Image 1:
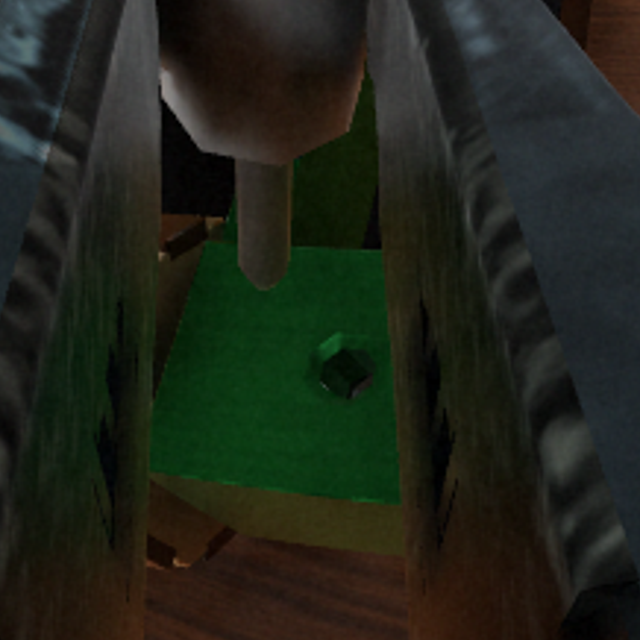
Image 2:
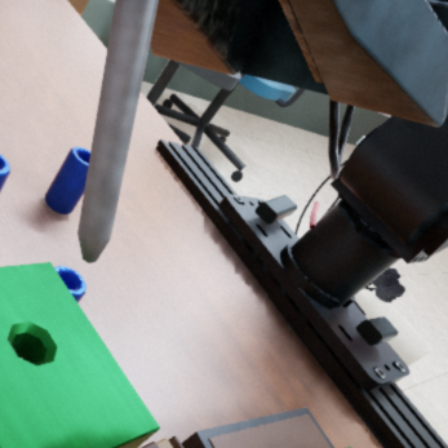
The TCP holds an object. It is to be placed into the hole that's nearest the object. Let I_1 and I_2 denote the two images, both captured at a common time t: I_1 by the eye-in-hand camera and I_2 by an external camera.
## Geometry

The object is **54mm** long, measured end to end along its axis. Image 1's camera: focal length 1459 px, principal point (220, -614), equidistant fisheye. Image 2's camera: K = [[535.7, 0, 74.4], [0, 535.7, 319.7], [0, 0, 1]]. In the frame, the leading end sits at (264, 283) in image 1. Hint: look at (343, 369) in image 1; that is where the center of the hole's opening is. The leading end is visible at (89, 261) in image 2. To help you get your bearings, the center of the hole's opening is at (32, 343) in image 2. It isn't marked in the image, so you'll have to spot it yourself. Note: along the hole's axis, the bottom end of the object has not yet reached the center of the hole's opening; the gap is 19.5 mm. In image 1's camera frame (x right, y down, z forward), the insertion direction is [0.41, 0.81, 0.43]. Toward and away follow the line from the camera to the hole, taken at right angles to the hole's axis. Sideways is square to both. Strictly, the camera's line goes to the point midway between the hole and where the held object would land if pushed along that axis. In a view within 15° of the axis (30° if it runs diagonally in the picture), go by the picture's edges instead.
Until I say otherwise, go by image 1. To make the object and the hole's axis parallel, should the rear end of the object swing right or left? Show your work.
Leading end at (264, 283)
30 mm back along its center line: (264, 101)
If it were straight, that would be at (111, 127)
The difference has a component of 142.8 px right
At about 12.35 px/mm, that's 142.8 / 12.35 = 11.6 mm
Its rear end leans asin(11.6 / 30) = 23° that way, so its leading end points left
So: Left
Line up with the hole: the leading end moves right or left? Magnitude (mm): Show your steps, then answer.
Leading end at (264, 283), hole at (343, 369)
Gap along the axis ≈ 19.5 mm
Pushed straight in, it lands at (340, 356)
Its miss has a component of 2.7 px left
Scale that way ≈ 9.65 px/mm
Offset = 2.7 / 9.65 = 0.3 mm
So: 0.3 mm right
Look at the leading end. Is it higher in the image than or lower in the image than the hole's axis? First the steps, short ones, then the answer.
Leading end at (264, 283), hole at (343, 369)
Gap along the axis ≈ 19.5 mm
Pushed straight in, it lands at (340, 356)
Its miss has a component of 13.6 px toward the top of the picture
Scale that way ≈ 8.62 px/mm
Offset = 13.6 / 8.62 = 1.6 mm
So: Higher
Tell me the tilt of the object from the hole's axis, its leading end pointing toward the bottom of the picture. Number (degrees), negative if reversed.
2
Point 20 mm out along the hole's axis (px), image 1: (265, 295)
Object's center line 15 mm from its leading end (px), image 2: (110, 144)
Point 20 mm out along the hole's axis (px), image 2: (96, 253)
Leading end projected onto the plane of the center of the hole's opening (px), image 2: (27, 348)
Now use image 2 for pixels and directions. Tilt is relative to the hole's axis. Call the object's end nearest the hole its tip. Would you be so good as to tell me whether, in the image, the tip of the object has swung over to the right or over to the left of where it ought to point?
It has swung 22° over to the right.
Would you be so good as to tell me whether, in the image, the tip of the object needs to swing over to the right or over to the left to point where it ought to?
It needs to swing 22° over to the left.
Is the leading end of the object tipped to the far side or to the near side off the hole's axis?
Near side
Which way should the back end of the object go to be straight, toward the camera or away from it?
Toward the camera, by 5°.
